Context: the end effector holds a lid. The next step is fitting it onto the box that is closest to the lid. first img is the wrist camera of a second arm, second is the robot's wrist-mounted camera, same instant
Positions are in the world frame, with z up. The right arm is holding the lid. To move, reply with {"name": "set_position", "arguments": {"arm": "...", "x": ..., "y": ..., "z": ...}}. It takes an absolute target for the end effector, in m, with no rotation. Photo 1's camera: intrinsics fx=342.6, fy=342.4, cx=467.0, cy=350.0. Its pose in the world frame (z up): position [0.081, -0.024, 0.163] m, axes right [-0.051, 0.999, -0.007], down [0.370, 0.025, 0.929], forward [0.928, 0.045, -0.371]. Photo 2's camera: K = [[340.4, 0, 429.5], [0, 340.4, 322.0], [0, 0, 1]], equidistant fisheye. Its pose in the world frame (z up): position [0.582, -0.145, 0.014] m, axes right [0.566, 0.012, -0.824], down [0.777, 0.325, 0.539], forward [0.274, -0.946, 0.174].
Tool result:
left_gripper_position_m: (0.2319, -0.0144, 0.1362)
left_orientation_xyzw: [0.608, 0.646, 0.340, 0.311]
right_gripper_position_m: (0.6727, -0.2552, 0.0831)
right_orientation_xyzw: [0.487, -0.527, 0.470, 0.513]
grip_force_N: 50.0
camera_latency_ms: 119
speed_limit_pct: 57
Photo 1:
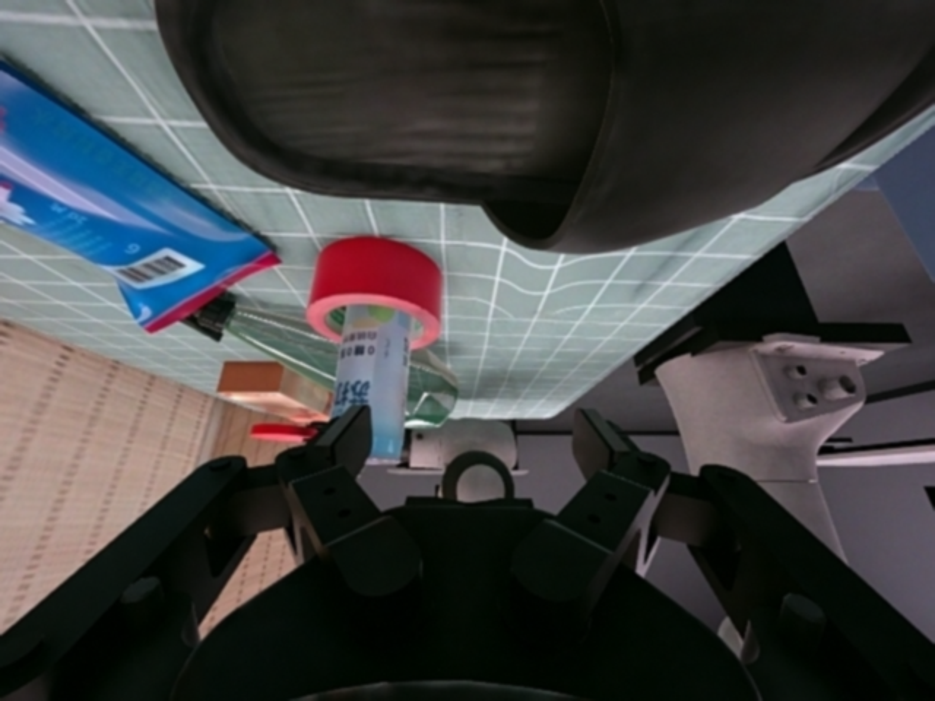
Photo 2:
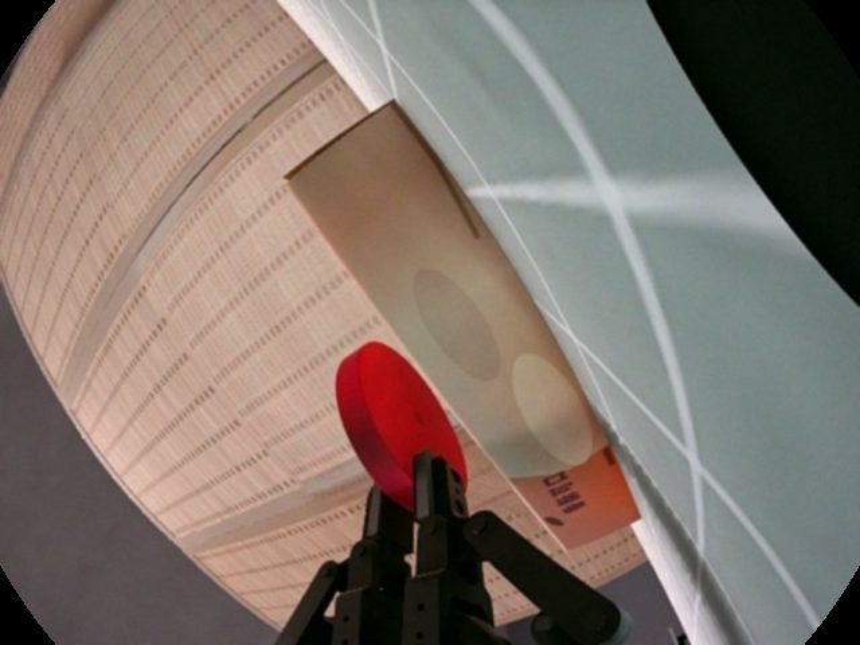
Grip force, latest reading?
50.0 N

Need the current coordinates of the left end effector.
(0.2319, -0.0144, 0.1362)
